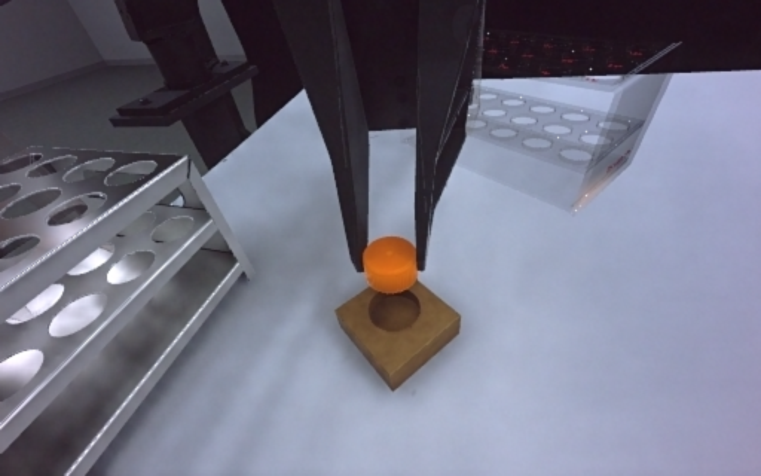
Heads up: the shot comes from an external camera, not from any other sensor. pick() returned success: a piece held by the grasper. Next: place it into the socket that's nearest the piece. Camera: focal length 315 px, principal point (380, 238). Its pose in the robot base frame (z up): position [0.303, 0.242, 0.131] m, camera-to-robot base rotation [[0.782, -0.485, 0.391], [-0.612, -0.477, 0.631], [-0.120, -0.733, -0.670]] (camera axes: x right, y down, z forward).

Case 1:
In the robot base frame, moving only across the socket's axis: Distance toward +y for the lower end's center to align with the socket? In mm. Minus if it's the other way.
-1.1
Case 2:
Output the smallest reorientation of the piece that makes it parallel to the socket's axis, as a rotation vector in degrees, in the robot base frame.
[0, -1, 0]
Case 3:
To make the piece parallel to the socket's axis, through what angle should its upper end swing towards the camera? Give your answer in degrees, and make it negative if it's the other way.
1
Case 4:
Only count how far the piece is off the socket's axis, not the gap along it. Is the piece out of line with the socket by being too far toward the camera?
No
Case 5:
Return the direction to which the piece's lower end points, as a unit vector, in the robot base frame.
[-0.02, 0.00, -1.00]
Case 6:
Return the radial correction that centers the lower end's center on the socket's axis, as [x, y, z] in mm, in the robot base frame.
[-2.1, -1.1, 0.0]
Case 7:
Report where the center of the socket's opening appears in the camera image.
(394, 308)
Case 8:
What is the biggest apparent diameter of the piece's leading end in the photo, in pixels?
53
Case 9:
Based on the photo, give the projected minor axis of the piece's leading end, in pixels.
39
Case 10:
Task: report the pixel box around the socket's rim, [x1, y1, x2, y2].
[368, 287, 420, 331]
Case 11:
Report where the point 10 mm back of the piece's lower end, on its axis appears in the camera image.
(389, 254)
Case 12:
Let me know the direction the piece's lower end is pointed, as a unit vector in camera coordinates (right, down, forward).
[0.10, 0.74, 0.66]
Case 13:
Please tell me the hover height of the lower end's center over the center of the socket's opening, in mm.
21.0
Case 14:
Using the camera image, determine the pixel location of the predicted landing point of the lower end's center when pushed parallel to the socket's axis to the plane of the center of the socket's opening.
(396, 303)
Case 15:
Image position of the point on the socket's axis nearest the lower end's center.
(389, 276)
